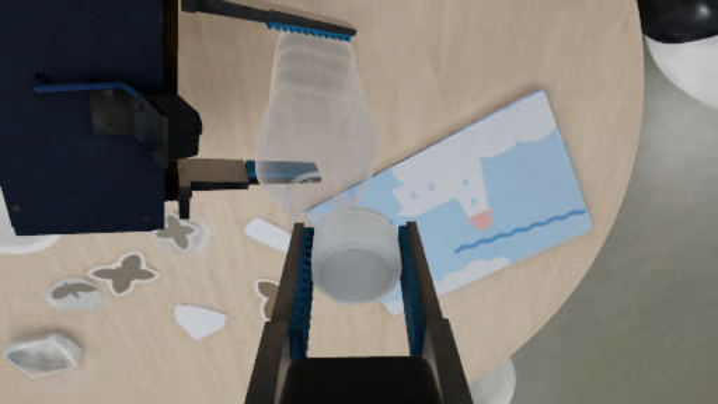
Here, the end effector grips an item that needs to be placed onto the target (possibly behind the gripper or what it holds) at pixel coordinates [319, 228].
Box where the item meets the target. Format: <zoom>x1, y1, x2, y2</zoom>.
<zoom>260, 150, 460, 350</zoom>
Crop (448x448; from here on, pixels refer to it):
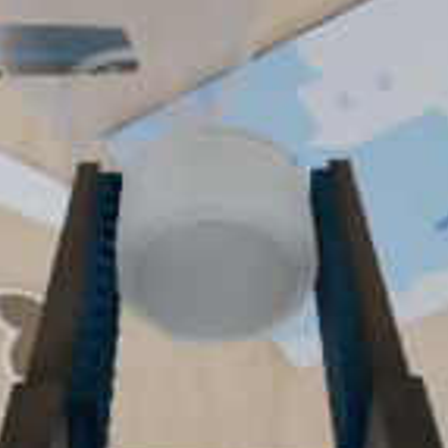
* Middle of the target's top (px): (134, 174)
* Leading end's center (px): (214, 194)
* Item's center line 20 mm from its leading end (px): (214, 274)
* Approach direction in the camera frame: [-0.11, -0.58, 0.81]
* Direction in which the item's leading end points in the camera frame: [-0.01, -0.56, 0.83]
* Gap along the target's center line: 1.26 cm
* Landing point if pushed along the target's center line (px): (207, 150)
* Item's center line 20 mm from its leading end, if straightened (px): (226, 276)
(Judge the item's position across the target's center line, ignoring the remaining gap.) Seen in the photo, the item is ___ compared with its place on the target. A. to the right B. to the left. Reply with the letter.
A
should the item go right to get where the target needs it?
no
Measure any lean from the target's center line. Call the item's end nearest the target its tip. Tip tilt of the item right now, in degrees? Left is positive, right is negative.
-5°
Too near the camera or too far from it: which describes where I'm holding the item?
Too near the camera.
